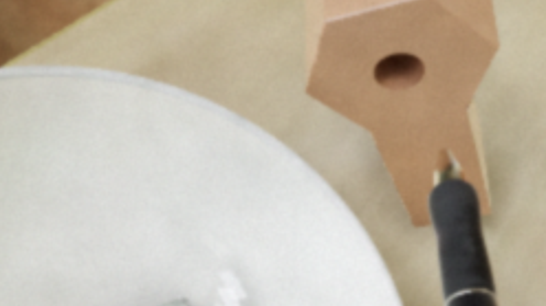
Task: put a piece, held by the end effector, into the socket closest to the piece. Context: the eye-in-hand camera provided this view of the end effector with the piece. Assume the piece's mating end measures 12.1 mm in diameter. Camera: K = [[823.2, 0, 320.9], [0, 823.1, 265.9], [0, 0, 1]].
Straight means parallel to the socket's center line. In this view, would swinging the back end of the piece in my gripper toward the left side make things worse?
No

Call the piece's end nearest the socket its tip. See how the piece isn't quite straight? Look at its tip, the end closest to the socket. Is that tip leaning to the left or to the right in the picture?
Left

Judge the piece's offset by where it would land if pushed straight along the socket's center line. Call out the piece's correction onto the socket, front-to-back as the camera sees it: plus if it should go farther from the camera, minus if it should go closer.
+2.1 mm

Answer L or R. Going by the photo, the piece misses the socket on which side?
R

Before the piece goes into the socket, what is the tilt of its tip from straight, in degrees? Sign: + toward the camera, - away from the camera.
-7°

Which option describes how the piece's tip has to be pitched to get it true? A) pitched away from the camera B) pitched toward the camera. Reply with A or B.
B

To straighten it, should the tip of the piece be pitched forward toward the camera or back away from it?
The tip should be pitched forward toward the camera.
